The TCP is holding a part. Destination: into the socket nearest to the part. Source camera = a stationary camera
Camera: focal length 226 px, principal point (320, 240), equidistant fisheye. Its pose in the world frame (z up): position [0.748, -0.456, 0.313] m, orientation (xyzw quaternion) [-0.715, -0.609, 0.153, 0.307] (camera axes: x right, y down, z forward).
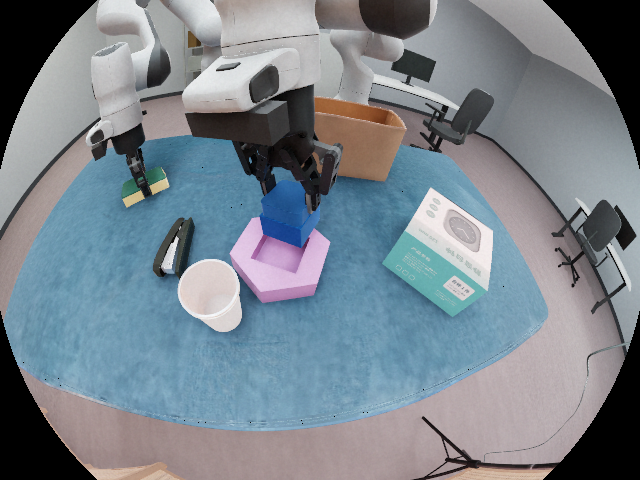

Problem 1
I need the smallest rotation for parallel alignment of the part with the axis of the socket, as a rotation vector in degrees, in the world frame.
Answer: [-6, 4, 0]
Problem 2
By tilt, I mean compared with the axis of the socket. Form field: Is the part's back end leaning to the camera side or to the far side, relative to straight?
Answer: The back end leans 3° to the far side.
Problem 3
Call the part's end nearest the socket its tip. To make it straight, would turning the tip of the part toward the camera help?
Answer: No
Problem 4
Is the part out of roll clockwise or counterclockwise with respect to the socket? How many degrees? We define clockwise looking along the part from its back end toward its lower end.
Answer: 8° clockwise
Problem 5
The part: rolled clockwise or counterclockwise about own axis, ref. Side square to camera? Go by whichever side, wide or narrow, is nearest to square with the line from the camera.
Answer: clockwise
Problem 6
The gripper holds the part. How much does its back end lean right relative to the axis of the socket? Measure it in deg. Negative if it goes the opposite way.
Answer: -7
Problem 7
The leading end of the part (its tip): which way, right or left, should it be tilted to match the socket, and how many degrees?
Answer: Left, 7°
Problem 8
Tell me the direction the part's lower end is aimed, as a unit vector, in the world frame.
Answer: [0.07, 0.11, -0.99]
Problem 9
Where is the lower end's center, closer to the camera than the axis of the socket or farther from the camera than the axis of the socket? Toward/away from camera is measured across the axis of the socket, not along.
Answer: farther
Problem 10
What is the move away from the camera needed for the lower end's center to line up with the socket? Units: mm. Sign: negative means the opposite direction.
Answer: -29.6
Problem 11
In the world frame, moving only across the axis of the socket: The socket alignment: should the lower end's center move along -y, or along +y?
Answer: -y
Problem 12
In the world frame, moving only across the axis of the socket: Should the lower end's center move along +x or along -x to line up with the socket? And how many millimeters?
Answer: 26.8 mm +x
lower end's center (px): (291, 226)
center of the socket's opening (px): (281, 247)
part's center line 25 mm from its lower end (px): (290, 214)
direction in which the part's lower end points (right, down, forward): [-0.03, 0.66, 0.75]
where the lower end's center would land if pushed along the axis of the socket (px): (291, 233)
